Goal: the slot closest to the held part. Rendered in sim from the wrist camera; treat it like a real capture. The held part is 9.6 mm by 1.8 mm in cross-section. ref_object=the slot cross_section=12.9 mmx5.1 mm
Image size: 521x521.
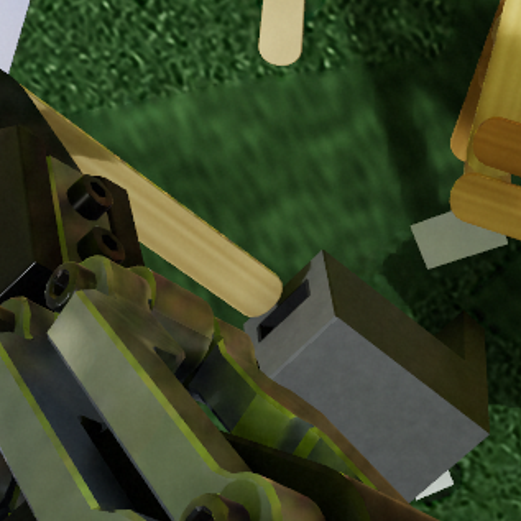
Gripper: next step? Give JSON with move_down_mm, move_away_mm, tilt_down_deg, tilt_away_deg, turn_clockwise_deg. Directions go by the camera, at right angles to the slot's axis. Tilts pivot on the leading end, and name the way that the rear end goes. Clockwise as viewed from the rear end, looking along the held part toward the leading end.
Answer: {"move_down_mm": -0.1, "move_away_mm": -0.3, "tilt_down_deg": -1, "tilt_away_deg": 16, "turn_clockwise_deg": 13}
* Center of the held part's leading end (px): [272, 303]
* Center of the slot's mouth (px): [283, 310]
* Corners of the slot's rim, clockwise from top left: [259, 324], [305, 281], [307, 296], [261, 340]
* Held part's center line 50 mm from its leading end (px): [91, 173]
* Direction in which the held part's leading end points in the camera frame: [0.63, 0.57, 0.53]
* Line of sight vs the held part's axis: 49 degrees
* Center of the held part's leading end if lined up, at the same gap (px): [273, 303]
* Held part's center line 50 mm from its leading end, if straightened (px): [70, 150]
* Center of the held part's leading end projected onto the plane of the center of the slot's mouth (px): [282, 310]
